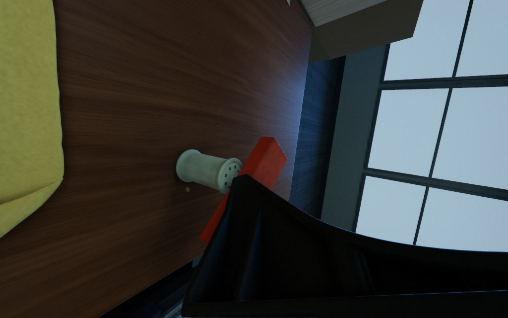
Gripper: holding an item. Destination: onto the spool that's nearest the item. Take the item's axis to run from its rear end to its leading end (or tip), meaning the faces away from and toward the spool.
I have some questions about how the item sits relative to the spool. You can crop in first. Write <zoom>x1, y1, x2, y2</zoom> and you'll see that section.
<zoom>160, 70, 360, 270</zoom>
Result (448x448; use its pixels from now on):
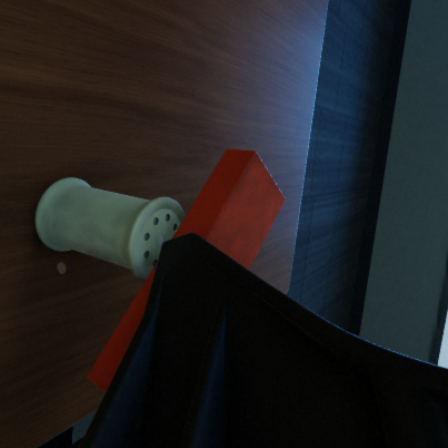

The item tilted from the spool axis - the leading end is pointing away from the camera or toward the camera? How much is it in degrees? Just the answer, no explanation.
9.0° away

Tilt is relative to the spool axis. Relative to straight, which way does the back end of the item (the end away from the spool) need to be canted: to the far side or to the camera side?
Far side

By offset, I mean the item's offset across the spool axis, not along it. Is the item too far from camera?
Yes

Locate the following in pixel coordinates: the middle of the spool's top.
(162, 240)

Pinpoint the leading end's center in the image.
(186, 270)

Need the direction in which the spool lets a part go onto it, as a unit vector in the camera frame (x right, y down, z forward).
[-0.83, -0.16, 0.54]

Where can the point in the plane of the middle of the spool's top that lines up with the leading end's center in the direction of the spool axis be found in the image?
(170, 265)

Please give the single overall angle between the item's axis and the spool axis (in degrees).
9.1
